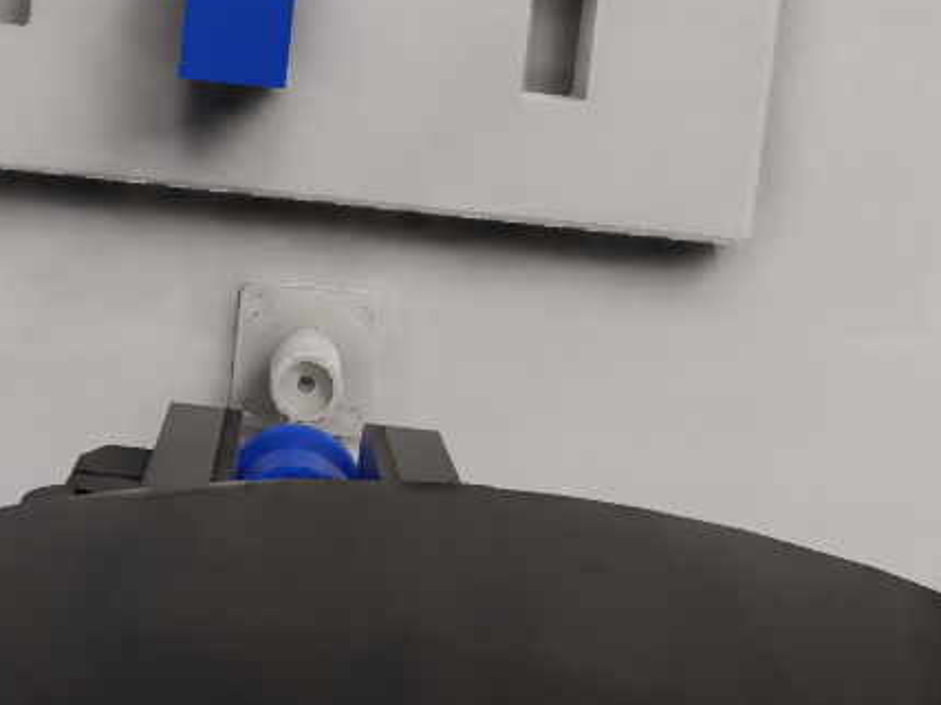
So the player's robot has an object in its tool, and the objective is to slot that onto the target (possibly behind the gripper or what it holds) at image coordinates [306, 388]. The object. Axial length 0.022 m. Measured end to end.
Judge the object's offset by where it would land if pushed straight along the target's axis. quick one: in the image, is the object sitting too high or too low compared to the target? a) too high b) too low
b
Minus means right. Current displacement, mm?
1 mm
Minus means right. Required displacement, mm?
-1 mm
